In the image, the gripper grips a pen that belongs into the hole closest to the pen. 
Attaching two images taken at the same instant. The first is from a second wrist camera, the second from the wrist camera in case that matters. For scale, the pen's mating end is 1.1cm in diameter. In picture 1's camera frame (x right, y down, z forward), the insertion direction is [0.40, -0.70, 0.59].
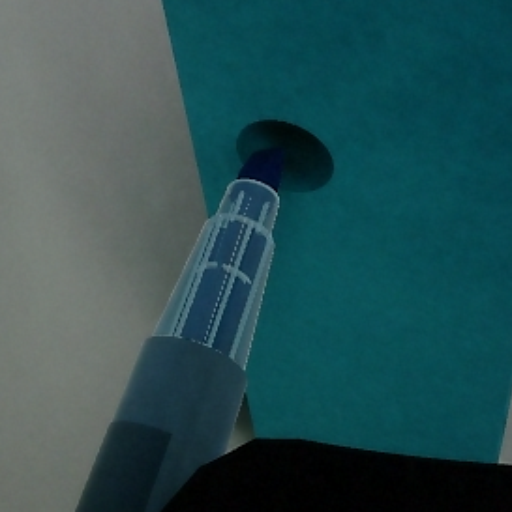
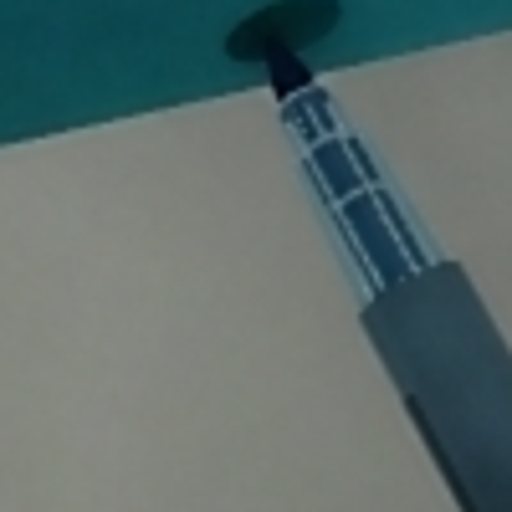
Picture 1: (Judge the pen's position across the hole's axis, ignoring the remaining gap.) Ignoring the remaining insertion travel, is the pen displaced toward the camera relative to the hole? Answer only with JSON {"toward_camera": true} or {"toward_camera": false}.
{"toward_camera": true}
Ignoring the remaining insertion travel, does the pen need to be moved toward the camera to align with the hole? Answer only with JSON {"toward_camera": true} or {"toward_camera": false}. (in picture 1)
{"toward_camera": false}
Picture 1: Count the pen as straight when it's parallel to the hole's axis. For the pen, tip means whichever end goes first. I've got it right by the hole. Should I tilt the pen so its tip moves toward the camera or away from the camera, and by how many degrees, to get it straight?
Tip away from the camera, 6°
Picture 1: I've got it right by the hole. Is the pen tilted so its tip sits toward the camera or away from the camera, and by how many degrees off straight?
Tip toward the camera, 6°
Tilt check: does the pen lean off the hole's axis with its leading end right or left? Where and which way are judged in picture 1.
Left
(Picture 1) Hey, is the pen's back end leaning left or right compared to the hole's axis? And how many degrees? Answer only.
4 deg right
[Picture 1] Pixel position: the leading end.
(269, 150)
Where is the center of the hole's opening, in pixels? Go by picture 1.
(283, 157)
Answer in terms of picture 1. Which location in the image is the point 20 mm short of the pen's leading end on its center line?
(216, 301)
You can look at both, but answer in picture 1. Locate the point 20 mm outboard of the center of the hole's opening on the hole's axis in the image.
(222, 295)
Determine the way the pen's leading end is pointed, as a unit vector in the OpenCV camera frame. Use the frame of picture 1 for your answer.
[0.34, -0.78, 0.52]
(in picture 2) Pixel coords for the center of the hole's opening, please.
(283, 30)
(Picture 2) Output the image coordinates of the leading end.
(270, 44)
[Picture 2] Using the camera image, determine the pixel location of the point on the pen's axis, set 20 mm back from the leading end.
(372, 225)
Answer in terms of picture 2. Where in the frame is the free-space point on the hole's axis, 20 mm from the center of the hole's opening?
(361, 224)
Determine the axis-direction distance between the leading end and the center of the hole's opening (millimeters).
0.4
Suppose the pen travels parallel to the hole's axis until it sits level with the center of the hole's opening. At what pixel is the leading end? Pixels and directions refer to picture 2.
(268, 40)
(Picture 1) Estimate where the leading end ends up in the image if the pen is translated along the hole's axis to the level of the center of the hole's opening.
(270, 147)
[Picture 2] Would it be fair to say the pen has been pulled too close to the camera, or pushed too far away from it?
pushed
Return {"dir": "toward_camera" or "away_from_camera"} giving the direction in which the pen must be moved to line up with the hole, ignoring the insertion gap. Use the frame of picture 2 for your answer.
{"dir": "toward_camera"}
